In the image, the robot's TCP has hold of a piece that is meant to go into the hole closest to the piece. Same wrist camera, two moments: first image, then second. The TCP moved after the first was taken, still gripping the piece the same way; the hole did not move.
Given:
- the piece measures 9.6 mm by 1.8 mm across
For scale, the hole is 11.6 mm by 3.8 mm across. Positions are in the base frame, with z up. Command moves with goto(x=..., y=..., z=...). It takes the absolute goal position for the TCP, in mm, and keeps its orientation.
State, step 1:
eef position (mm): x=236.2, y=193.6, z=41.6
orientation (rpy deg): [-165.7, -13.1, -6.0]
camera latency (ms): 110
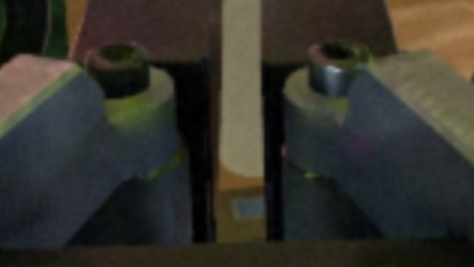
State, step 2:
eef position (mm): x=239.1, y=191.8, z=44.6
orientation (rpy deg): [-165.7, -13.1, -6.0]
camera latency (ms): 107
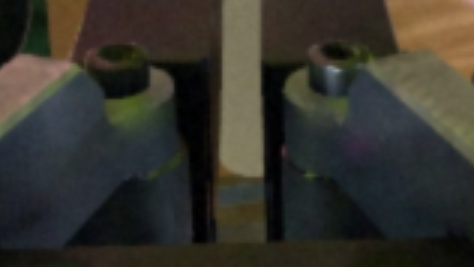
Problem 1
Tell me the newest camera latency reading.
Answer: 107 ms
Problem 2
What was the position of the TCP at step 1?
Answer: x=236.2, y=193.6, z=41.6
